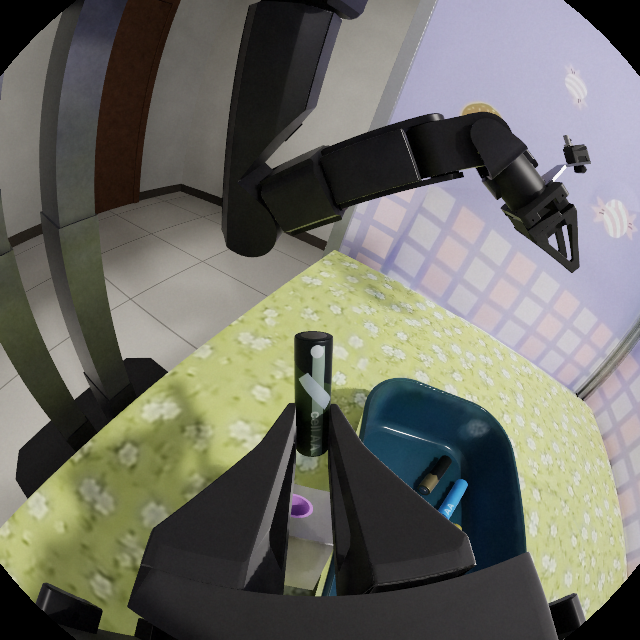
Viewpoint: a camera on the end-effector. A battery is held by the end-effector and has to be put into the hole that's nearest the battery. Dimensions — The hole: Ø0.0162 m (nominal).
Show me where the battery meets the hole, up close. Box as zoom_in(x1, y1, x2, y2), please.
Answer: zoom_in(180, 270, 460, 550)
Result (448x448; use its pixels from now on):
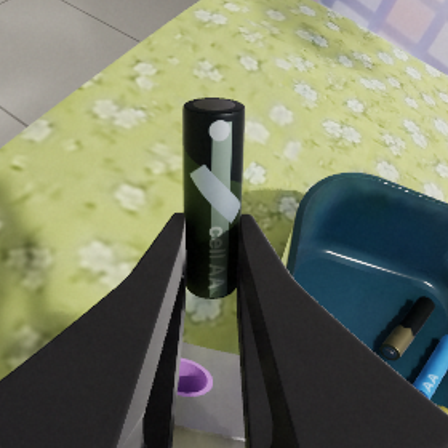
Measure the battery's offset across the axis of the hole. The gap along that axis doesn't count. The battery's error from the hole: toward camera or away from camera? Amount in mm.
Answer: Toward camera, 5.5 mm.
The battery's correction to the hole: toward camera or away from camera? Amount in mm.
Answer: Away from camera, 5.5 mm.
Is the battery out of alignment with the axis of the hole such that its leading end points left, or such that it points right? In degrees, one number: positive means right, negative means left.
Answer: 12
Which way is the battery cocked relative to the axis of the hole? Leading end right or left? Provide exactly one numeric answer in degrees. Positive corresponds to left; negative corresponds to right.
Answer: -12
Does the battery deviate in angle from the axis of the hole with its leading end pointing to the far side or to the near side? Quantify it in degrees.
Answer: 14° to the far side
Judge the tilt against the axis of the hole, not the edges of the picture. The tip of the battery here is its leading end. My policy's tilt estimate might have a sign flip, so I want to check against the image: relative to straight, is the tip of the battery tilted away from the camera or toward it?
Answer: The tip is tilted away from the camera.
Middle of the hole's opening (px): [181, 376]
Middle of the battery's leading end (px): [211, 287]
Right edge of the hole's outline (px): [207, 383]
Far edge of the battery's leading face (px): [214, 273]
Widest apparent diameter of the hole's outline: 54 px
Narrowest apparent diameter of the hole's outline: 31 px
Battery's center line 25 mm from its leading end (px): [212, 206]
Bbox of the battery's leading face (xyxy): [187, 273, 235, 302]
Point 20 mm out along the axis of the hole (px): [196, 325]
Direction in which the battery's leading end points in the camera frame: [-0.02, 0.98, 0.21]
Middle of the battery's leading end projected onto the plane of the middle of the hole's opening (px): [181, 387]
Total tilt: 18°
